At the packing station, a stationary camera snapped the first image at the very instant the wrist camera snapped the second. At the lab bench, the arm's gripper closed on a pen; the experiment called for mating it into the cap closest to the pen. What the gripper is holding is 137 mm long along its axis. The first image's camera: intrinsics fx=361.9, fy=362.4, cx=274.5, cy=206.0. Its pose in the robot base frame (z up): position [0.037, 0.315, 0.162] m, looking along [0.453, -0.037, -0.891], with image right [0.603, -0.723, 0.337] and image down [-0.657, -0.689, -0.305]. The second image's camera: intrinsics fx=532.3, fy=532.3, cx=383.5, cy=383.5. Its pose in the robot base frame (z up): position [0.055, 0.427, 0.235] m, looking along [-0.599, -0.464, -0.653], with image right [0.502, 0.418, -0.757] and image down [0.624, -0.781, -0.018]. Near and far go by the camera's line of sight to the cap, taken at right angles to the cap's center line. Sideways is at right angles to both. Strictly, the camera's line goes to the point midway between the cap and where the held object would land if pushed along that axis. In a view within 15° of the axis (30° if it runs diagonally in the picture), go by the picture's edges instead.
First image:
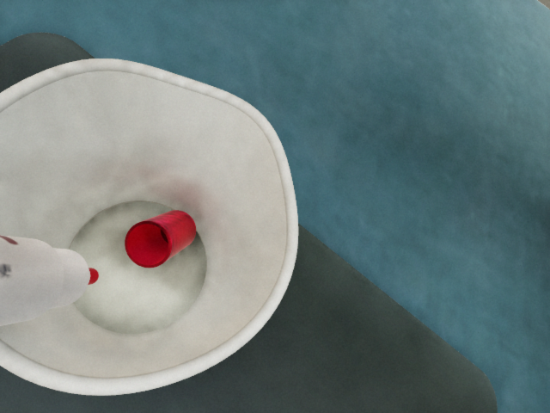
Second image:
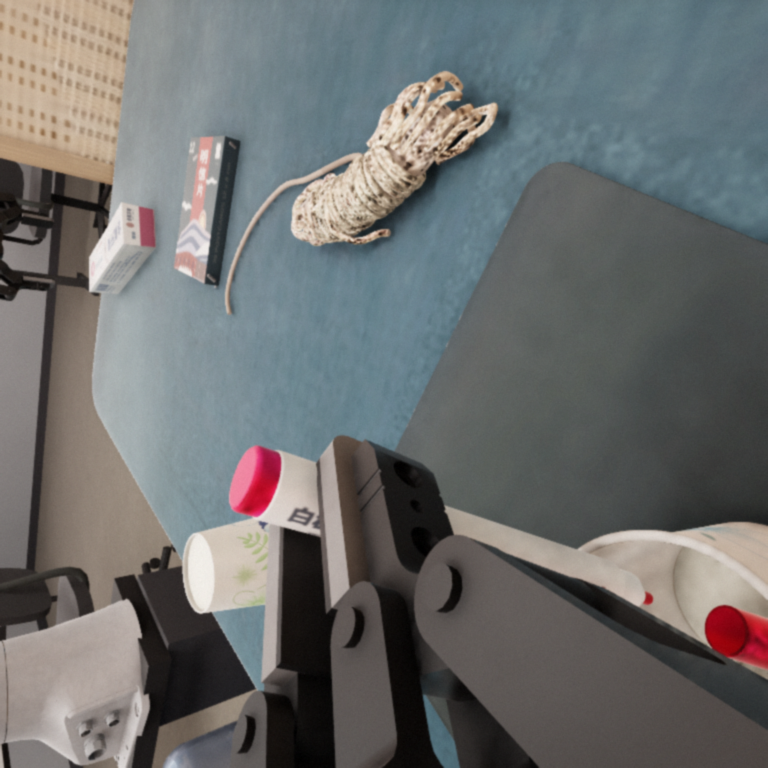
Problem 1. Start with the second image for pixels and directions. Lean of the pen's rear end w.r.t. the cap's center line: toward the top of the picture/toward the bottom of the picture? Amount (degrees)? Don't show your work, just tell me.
Down, 1°

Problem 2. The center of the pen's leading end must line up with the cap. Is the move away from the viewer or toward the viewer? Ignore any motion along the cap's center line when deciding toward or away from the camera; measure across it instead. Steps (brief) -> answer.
The second image: leading end at (649, 598), cap at (725, 630)
The first image: leading end at (93, 276), cap at (147, 244)
Let g be the gap along the axis, d the offset away from the second image's camera, and s the offset downward in the second image
s ≈ -1.9 mm
In the second image it looks 20.4 mm out along the axis: 0.65 g + 0.76 d + 0.01 s = 20.4
In the first image it looks 0.6 mm across the axis (down is positive): 0.87 d + 0.49 s = 0.6
Solving: g = 29.4 mm, d = 1.8 mm
Final answer: Toward

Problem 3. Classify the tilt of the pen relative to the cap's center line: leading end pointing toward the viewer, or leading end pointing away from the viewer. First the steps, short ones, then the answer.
Leading end at (649, 598)
50 mm back along its center line: (542, 566)
If it were straight, that would be at (512, 553)
The difference has a component of 27.0 px toward the viewer
At about 2.04 px/mm, that's 27.0 / 2.04 = 13.2 mm
Its rear end leans asin(13.2 / 50) = 15° that way, so its leading end points away from the viewer
Final answer: Away
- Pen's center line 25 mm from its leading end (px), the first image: (20, 279)
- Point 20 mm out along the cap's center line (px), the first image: (118, 259)
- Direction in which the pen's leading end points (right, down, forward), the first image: [0.02, 0.17, 0.99]
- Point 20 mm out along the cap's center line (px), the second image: (676, 614)
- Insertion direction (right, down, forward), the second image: [0.91, 0.35, 0.22]
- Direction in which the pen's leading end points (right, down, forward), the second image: [0.80, 0.36, 0.47]
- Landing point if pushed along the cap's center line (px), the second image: (721, 622)
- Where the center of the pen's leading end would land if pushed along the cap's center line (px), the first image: (142, 249)

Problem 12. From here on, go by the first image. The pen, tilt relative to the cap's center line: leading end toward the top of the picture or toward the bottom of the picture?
Down

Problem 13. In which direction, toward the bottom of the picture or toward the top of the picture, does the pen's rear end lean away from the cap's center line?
Up
